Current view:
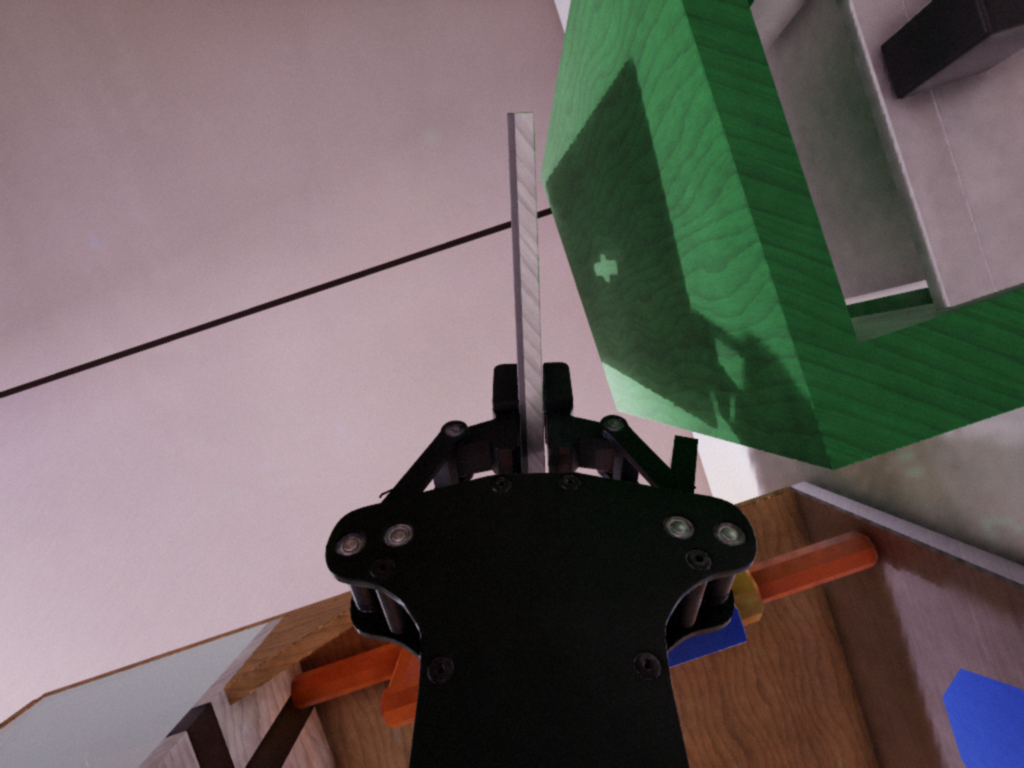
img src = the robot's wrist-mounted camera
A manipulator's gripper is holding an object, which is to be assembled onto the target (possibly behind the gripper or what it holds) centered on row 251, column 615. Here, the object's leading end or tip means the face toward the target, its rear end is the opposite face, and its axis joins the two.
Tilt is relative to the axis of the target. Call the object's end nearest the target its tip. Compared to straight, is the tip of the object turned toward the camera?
Yes
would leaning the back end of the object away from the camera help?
no
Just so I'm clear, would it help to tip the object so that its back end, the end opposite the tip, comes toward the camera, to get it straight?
Yes
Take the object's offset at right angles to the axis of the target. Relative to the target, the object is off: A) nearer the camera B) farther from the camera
B
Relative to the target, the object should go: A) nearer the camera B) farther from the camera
A
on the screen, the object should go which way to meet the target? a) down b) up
b
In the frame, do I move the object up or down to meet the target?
up
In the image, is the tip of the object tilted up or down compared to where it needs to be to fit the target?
down
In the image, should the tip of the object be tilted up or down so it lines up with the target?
up
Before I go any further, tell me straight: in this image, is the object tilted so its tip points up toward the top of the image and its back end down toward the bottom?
No
